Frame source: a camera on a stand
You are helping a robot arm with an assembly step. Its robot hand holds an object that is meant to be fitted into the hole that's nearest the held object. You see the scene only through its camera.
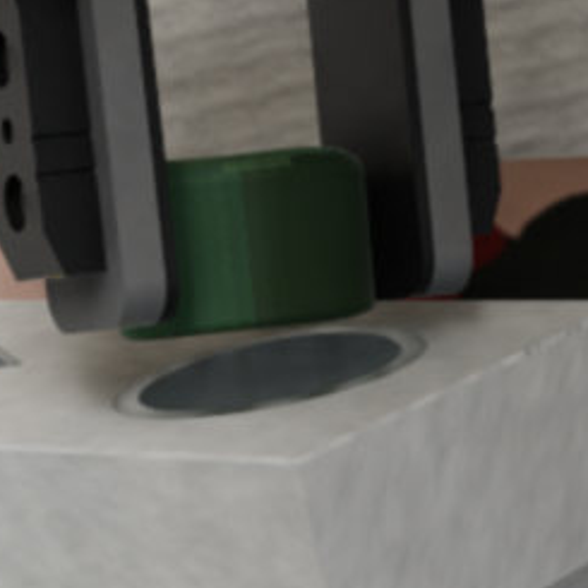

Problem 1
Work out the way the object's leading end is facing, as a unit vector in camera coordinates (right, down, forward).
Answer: [0.10, 0.99, -0.02]

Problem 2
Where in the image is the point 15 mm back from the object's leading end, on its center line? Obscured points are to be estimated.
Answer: [237, 199]

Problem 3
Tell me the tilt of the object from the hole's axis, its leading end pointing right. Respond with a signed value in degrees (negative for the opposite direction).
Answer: -6

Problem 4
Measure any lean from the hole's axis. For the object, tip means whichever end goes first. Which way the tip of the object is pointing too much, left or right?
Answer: It points too much to the left.

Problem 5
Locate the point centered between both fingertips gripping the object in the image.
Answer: [257, 251]

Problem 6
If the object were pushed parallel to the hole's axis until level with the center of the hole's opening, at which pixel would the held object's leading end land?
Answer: [259, 371]

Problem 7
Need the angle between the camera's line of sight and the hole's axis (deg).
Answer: 77

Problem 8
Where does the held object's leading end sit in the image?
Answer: [250, 328]

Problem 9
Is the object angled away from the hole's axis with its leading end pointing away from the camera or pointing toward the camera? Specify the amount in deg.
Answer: 11 degrees toward

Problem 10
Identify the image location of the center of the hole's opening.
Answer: [271, 370]
